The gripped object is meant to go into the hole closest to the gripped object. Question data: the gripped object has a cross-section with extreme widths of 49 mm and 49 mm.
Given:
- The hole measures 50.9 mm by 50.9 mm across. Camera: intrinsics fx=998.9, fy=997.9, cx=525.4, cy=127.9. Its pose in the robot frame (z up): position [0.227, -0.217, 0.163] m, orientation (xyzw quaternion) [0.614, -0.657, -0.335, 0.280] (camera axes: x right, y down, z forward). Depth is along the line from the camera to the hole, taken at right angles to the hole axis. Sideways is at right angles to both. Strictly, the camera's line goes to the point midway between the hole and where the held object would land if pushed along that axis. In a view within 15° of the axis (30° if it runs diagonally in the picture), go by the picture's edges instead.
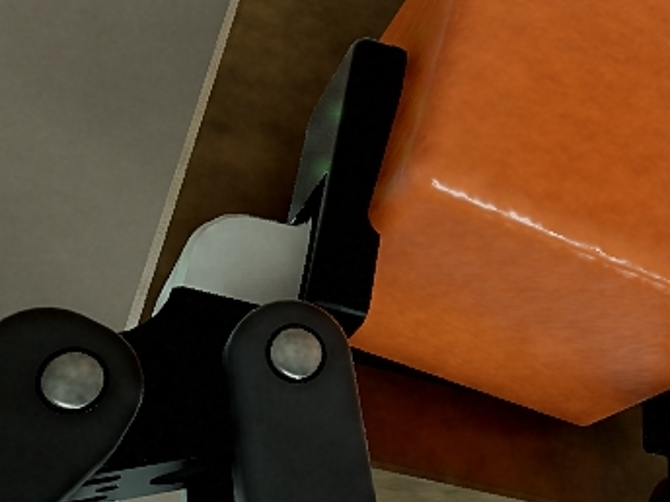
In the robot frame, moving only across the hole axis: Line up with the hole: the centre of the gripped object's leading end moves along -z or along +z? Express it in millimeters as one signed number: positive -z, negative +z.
1.9
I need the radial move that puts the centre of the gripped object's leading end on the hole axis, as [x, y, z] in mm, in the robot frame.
[-1.0, -1.6, -1.9]
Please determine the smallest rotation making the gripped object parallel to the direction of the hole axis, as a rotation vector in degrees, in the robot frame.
[3, 5, 0]
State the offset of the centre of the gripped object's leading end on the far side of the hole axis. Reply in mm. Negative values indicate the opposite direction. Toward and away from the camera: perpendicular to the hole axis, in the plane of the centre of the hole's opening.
-2.6
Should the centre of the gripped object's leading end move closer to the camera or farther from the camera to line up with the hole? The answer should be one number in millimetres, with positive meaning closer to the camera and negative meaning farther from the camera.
-2.6
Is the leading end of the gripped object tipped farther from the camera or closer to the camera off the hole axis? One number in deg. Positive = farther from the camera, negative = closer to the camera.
5
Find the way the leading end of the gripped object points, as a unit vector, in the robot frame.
[-0.84, 0.54, -0.10]
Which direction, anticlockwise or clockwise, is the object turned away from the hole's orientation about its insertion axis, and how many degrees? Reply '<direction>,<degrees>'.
clockwise,5
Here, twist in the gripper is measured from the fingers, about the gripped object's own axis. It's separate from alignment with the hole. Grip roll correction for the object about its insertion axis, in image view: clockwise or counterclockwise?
counterclockwise
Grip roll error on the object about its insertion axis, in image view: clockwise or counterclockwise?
clockwise
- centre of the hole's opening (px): (472, 239)
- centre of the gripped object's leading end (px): (472, 234)
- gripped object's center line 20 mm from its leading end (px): (531, 181)
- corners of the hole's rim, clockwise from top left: (347, 67), (606, 161), (609, 427), (290, 346)
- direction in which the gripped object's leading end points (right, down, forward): [-0.46, 0.45, 0.77]
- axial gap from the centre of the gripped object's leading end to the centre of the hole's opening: 4.2 mm
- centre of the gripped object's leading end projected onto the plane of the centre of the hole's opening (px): (461, 246)
